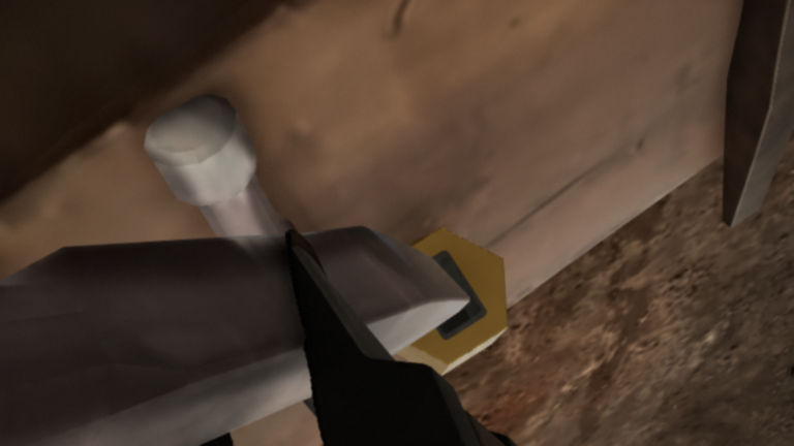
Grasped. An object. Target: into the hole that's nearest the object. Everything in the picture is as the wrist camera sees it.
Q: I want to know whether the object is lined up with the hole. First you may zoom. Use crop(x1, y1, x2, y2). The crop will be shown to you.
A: crop(340, 190, 560, 410)
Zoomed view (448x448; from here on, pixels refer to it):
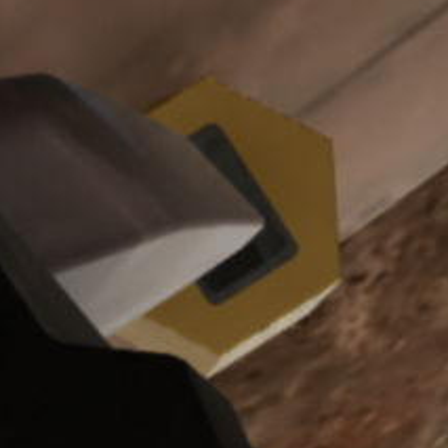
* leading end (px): (210, 192)
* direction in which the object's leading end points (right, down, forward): [0.22, 0.02, 0.98]
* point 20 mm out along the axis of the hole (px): (224, 185)
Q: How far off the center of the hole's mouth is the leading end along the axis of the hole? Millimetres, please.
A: Can't tell exactly from nearly end-on: roughly 0 to 22 mm. A side view would help.
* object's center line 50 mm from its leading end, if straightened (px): (239, 104)
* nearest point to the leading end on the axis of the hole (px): (216, 206)
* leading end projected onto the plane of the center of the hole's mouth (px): (207, 198)
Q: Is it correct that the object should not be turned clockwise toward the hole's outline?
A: No
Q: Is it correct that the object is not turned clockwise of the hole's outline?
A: Yes
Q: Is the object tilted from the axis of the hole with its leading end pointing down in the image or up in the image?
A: up
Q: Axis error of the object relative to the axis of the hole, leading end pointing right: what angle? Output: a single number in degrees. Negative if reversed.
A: +13.1
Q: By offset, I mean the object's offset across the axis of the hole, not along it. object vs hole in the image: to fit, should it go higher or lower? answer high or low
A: low
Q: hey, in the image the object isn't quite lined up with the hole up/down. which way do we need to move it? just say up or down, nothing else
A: down
